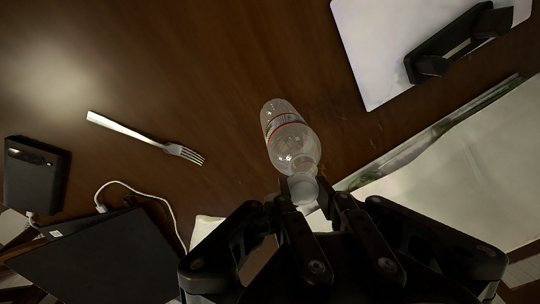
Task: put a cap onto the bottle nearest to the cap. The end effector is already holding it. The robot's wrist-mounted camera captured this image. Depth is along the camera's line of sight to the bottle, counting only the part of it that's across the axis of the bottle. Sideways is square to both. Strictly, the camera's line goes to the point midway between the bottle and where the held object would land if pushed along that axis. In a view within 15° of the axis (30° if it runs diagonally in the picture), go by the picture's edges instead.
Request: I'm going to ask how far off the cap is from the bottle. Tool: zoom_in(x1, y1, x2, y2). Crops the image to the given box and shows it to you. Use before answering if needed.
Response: zoom_in(250, 130, 350, 230)
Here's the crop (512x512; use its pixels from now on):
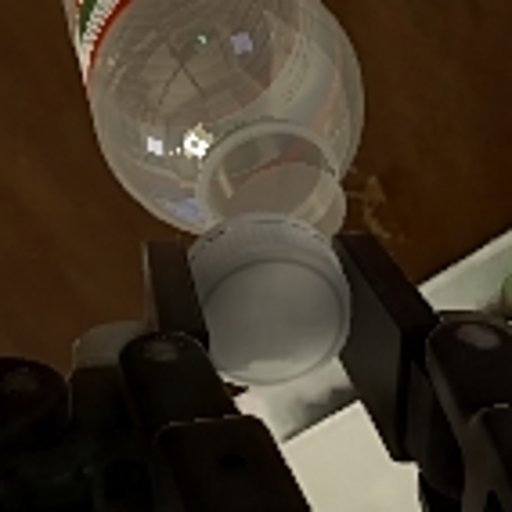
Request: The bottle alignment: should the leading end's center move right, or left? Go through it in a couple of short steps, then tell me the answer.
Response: Leading end at (257, 284), bottle at (284, 217)
Gap along the axis ≈ 18.8 mm
Pushed straight on, it lands at (232, 222)
Its miss has a component of 49.3 px left
Scale that way ≈ 5.23 px/mm
Offset = 49.3 / 5.23 = 9.4 mm
Answer: Right
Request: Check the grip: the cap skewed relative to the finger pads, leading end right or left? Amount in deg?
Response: 0°
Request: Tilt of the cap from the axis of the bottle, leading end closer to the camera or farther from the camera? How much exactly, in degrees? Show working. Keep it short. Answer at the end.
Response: If it were straight, the cap would be seen about 42° from end-on
It's seen about 33° from end-on
Its rear end leans 42 - 33 = 9° closer to the camera, so its leading end points farther from the camera
Answer: Farther, 9°
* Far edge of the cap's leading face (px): (287, 347)
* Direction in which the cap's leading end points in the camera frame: [-0.03, -0.36, 0.93]
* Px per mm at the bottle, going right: 5.2
